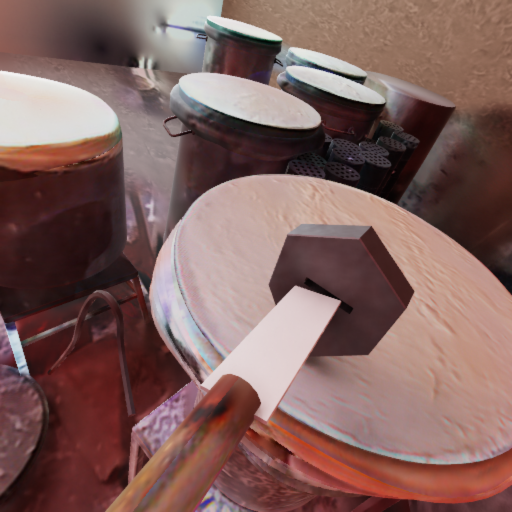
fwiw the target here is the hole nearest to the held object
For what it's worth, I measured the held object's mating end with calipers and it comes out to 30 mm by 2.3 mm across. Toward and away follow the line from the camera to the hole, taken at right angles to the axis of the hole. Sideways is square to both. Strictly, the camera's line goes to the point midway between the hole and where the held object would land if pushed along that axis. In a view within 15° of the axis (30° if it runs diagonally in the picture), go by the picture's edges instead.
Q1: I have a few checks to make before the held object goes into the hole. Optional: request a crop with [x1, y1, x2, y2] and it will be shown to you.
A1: [160, 190, 410, 440]
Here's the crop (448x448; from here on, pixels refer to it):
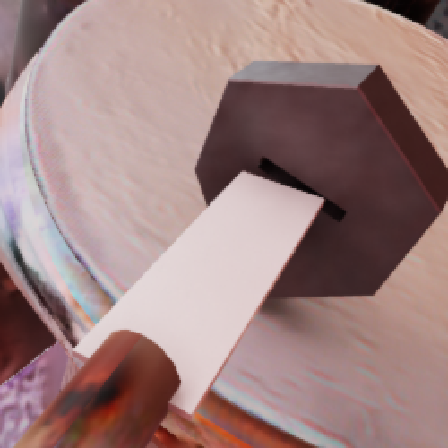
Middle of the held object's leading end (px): (281, 186)
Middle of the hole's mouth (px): (300, 188)
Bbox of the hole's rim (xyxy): [257, 155, 347, 222]
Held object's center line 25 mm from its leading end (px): (253, 223)
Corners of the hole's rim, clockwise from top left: (262, 155), (347, 211), (339, 222), (257, 166)
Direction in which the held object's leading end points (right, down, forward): [0.49, -0.36, 0.79]
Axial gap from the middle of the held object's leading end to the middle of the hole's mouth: 3.1 mm
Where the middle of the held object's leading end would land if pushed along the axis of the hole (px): (285, 182)

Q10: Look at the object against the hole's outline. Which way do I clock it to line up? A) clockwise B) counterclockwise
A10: A

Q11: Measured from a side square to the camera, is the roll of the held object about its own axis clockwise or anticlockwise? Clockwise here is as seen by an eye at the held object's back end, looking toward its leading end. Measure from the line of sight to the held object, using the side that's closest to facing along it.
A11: Anticlockwise

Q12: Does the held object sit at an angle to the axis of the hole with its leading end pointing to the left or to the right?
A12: Left

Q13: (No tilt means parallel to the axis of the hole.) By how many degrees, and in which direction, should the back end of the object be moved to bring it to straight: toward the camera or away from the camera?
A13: 7°, away from the camera

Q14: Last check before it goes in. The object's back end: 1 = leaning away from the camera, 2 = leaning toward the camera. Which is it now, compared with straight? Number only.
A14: 2
